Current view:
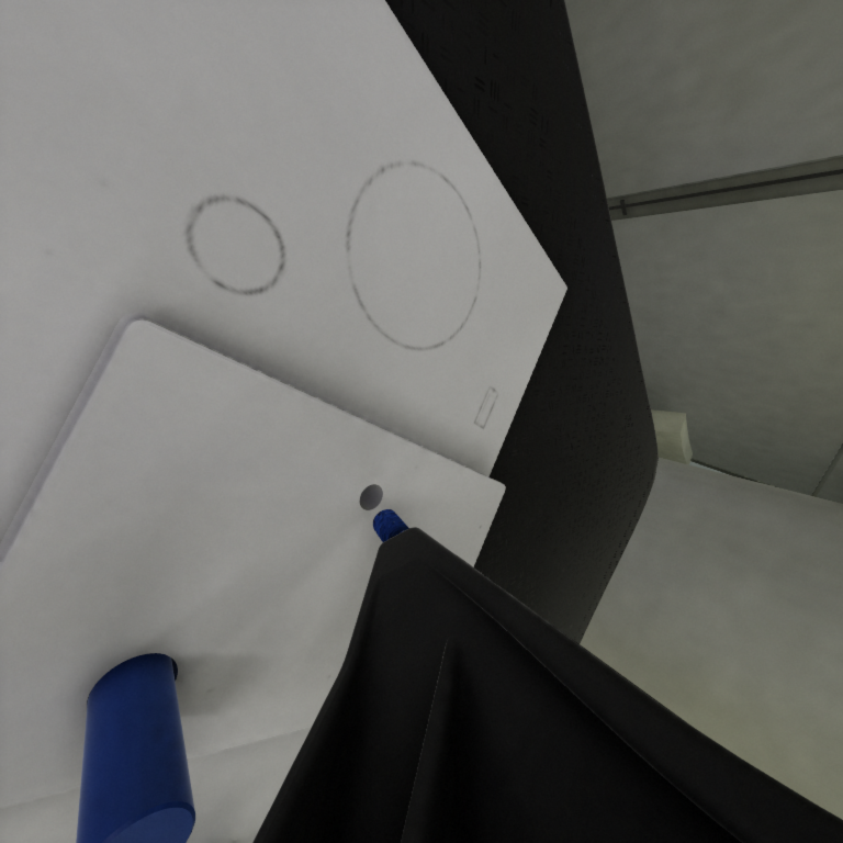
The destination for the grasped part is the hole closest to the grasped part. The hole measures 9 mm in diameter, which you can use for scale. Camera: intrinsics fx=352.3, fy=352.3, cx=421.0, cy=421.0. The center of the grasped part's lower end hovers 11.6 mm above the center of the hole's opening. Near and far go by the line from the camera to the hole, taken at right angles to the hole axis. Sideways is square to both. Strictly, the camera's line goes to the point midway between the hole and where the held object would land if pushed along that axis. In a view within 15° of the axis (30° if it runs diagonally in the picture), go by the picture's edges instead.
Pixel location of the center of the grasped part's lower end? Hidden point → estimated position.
[385, 521]

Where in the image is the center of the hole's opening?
[371, 497]

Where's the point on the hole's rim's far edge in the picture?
[379, 503]

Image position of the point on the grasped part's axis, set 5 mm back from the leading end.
[390, 527]

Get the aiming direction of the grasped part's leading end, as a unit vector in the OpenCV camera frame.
[-0.40, -0.14, 0.91]

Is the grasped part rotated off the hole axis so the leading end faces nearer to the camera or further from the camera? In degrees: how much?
further, 16°

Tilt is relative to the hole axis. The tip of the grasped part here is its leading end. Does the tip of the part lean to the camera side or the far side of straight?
It leans to the far side, by 16°.

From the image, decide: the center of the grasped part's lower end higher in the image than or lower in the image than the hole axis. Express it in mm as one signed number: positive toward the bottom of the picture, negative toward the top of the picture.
4
